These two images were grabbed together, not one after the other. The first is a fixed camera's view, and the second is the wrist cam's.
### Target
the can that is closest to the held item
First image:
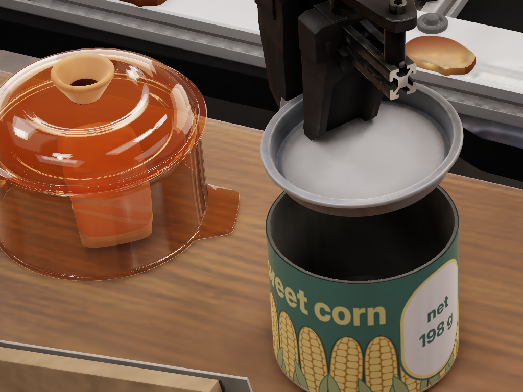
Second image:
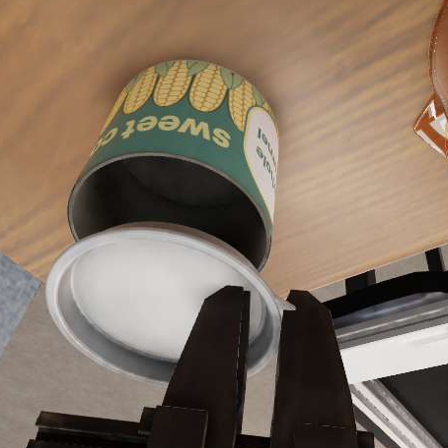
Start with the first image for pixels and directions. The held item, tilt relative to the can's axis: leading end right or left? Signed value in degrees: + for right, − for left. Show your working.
Leading end at (363, 158)
10 mm back along its center line: (360, 134)
If it were straight, that would be at (362, 133)
The difference has a component of 2.2 px left
At about 3.06 px/mm, that's 2.2 / 3.06 = 0.7 mm
Its rear end leans asin(0.7 / 10) = 4° that way, so its leading end points right
Answer: +4
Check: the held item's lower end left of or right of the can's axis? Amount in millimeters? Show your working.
Leading end at (363, 158), can at (362, 222)
Gap along the axis ≈ 22.6 mm
Pushed straight in, it lands at (365, 212)
Its miss has a component of 3.1 px right
Scale that way ≈ 2.98 px/mm
Offset = 3.1 / 2.98 = 1.0 mm
Answer: right, 1.0 mm
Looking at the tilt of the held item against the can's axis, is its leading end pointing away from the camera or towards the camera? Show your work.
If it were straight, the held item would be seen about 54° from end-on
It's seen about 51° from end-on
Its rear end leans 54 - 51 = 3° towards the camera, so its leading end points away from the camera
Answer: away
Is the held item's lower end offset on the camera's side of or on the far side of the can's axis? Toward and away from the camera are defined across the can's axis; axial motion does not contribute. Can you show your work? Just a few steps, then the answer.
The first image: leading end at (363, 158), can at (362, 222)
The second image: leading end at (169, 300), can at (169, 235)
Let g be the gap along the axis, d the offset away from the first image's camera, and s the offset to the right in the first image
s ≈ 1.0 mm
In the first image it looks 21.1 mm out along the axis: 0.79 g + 0.62 d = 21.1
In the second image it looks 5.1 mm across the axis (right is positive): 0.97 d - 0.24 s = 5.1
Solving: g = 22.4 mm, d = 5.5 mm
Answer: far side
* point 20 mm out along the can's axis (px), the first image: (360, 174)
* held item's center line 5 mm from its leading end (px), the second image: (166, 312)
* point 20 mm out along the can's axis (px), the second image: (156, 284)
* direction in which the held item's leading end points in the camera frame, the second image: [0.12, -0.67, 0.73]
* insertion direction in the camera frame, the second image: [0.11, -0.74, 0.67]
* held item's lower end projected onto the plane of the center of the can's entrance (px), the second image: (183, 244)
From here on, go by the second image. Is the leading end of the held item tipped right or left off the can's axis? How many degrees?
right, 2°
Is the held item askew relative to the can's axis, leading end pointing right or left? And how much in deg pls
right, 2°
